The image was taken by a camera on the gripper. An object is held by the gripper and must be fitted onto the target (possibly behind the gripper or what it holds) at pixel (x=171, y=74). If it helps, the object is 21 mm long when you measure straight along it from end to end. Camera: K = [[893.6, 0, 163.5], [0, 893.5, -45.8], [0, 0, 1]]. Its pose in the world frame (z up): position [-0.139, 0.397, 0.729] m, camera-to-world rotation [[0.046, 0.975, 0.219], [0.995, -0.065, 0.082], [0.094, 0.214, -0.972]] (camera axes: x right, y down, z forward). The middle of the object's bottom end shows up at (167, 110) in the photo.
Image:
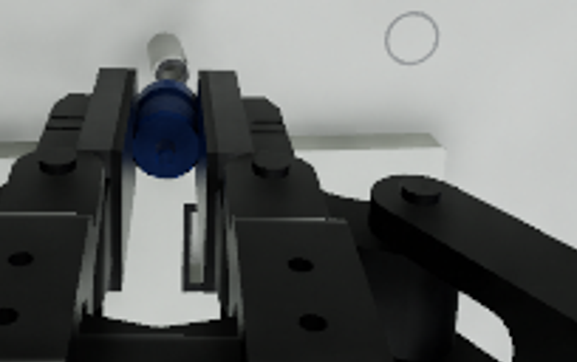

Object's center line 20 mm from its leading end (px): (165, 157)
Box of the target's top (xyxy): [152, 56, 191, 93]
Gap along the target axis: 18 mm
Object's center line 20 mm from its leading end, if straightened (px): (178, 156)
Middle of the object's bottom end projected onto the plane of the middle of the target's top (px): (158, 75)

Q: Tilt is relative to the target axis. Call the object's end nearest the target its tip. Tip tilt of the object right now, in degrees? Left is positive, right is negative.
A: -6.1°

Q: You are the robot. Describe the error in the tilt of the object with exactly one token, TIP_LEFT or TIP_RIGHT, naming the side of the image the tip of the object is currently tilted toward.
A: TIP_RIGHT

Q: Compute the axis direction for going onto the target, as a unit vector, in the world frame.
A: [0.00, 0.00, -1.00]

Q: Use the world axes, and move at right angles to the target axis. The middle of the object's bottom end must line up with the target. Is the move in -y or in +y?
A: +y

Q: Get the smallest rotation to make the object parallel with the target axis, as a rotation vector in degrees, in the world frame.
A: [-6, 0, 0]

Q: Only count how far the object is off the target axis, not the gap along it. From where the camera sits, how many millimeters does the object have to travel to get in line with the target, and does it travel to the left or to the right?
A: 3 mm, to the right

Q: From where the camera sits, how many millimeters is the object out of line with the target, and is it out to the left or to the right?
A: 3 mm, to the left

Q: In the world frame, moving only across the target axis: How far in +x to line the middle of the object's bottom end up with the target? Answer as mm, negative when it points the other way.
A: 0
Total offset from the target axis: 3 mm
